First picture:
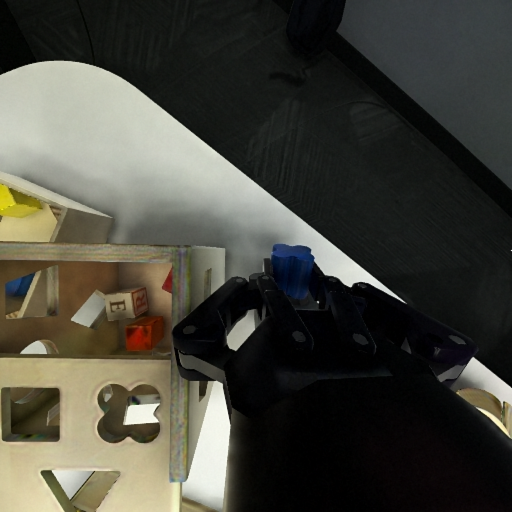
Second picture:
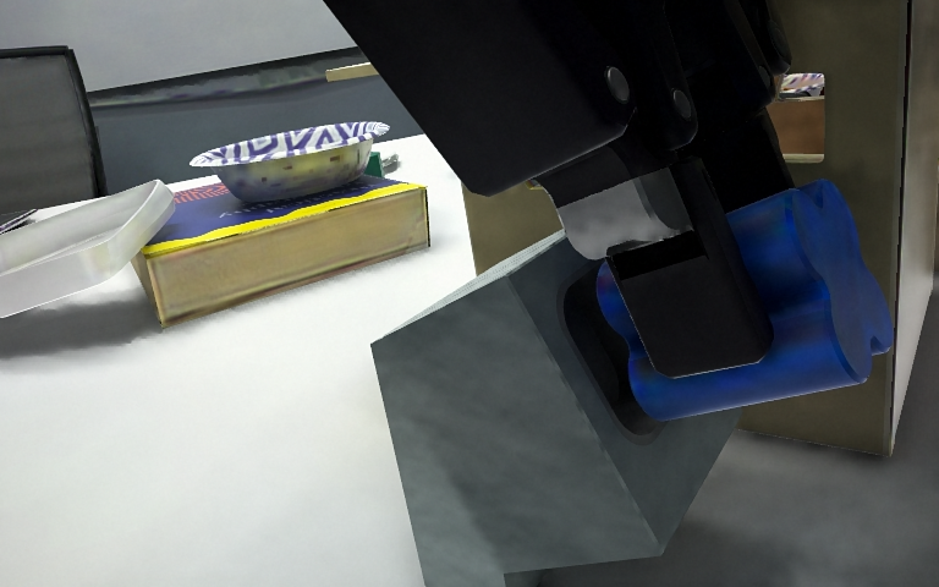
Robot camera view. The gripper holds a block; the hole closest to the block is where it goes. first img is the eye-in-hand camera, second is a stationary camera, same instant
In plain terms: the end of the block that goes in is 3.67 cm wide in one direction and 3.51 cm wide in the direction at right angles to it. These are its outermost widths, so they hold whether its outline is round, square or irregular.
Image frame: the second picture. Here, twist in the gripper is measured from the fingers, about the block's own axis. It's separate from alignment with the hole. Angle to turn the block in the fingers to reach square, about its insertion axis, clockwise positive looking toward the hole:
-7°

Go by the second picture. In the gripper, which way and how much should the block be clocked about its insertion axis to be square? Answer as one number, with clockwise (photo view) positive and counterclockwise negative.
-7°

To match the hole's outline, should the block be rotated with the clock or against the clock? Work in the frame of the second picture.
against

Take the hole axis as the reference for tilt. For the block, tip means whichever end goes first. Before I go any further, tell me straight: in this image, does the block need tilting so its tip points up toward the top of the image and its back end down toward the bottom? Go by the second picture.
No

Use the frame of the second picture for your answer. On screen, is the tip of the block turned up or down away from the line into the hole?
up
